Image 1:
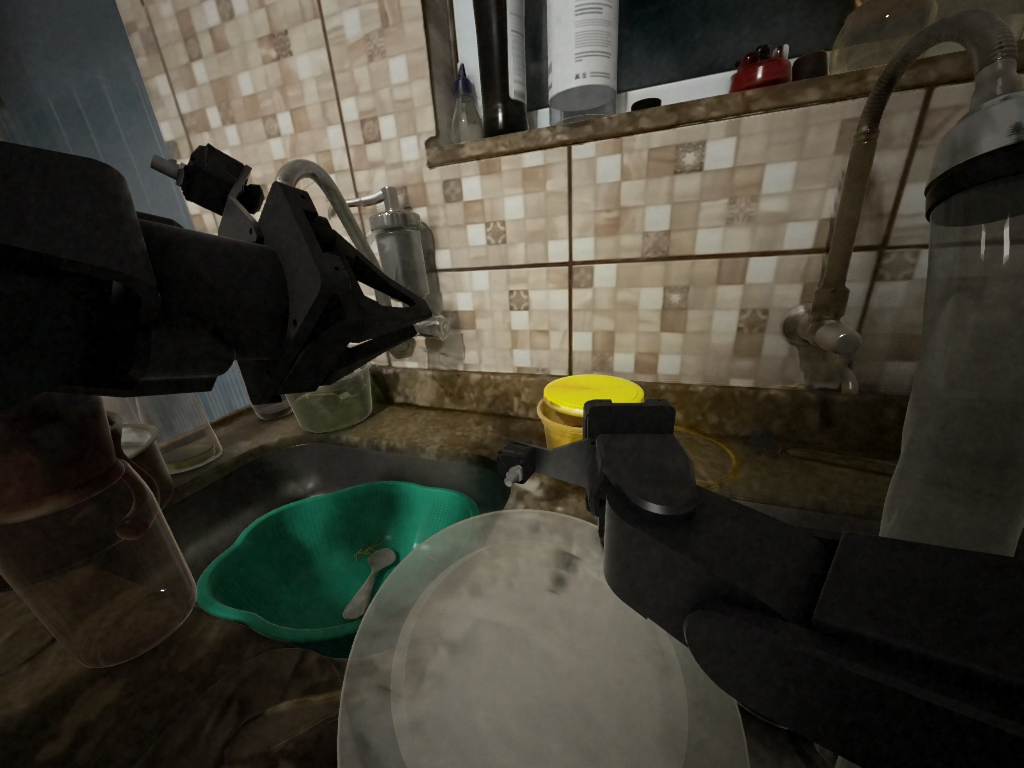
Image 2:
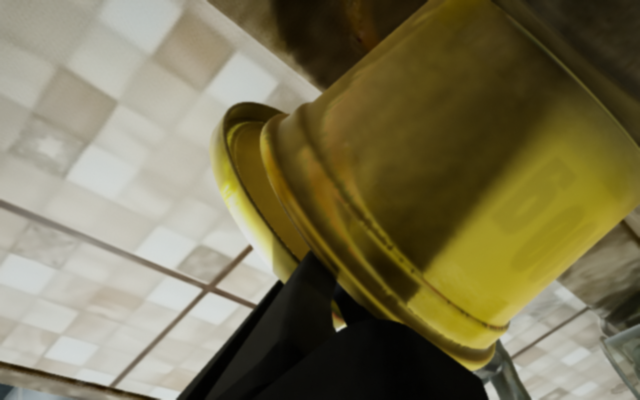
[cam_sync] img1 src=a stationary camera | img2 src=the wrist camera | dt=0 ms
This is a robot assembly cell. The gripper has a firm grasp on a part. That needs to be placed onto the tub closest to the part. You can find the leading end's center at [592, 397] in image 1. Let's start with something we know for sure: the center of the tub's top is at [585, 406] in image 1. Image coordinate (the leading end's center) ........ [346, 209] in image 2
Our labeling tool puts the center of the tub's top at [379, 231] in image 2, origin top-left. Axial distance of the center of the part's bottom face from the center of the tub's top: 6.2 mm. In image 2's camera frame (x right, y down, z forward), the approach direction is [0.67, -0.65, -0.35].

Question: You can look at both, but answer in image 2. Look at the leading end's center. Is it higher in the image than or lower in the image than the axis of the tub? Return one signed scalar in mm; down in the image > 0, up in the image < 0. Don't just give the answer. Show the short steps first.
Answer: Leading end at [346, 209], tub at [379, 231]
Gap along the axis ≈ 6.2 mm
Pushed straight on, it lands at [357, 199]
Its miss has a component of 38.1 px up in the image
Scale that way ≈ 2.65 px/mm
Offset = 38.1 / 2.65 = 14.4 mm
=> -14.4
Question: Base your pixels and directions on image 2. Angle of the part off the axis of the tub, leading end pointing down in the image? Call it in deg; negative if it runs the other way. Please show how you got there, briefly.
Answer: Leading end at [346, 209]
10 mm back along its center line: [328, 225]
If it were straight, that would be at [328, 226]
The difference has a component of 0.3 px up in the image
At about 2.51 px/mm, that's 0.3 / 2.51 = 0.1 mm
Its rear end leans asin(0.1 / 10) = 1° that way, so its leading end points down in the image
=> 1
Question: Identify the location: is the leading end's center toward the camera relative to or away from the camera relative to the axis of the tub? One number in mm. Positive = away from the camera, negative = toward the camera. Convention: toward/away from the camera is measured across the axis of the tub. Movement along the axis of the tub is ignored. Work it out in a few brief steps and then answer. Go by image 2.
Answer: Image 2: leading end at [346, 209], tub at [379, 231]
Image 1: leading end at [592, 397], tub at [585, 406]
Let g be the gap along the axis, d the offset away from image 2's camera, and s the offset downward in image 2
s ≈ -14.4 mm
In image 2 it looks 4.1 mm out along the axis: 0.95 g - 0.3 d - 0.01 s = 4.1
In image 1 it looks 11.4 mm out along the axis: 0.91 g + 0.35 d - 0.23 s = 11.4
Solving: g = 6.3 mm, d = 6.7 mm
=> 6.7
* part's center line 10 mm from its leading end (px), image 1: [592, 389]
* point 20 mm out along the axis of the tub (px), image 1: [585, 390]
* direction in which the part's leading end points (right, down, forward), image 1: [0.06, 0.94, 0.35]
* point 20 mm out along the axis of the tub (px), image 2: [342, 263]
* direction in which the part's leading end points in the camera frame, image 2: [0.68, -0.64, -0.35]
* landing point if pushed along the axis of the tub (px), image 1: [592, 401]
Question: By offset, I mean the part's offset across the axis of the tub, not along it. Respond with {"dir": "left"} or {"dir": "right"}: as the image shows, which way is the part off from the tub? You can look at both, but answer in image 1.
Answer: {"dir": "right"}
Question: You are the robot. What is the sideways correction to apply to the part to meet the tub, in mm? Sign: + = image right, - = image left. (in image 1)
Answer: -8.3 mm
